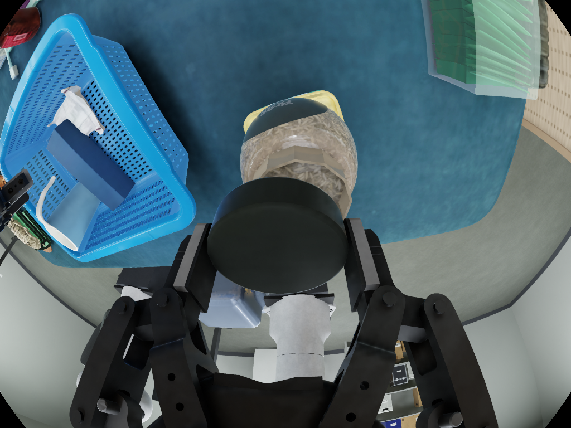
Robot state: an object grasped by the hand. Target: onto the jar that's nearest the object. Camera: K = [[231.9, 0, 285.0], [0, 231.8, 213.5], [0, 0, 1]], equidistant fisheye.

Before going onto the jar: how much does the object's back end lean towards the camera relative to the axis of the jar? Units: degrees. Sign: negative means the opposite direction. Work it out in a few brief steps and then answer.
If it were straight, the object would be seen about 45° from end-on
It's seen about 46° from end-on
Its back end leans 46 - 45 = 1° further from the camera, so its leading end points nearer to the camera
=> -1
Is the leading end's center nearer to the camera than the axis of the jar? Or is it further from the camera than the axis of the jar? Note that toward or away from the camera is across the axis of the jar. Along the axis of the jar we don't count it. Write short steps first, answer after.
Leading end at [278, 229], jar at [300, 205]
Gap along the axis ≈ 16.9 mm
Pushed straight on, it lands at [280, 207]
Its miss has a component of 2.4 px further from the camera
Scale that way ≈ 1.41 px/mm
Offset = 2.4 / 1.41 = 1.7 mm
=> Further
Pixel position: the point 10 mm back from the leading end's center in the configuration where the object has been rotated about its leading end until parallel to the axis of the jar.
[277, 244]
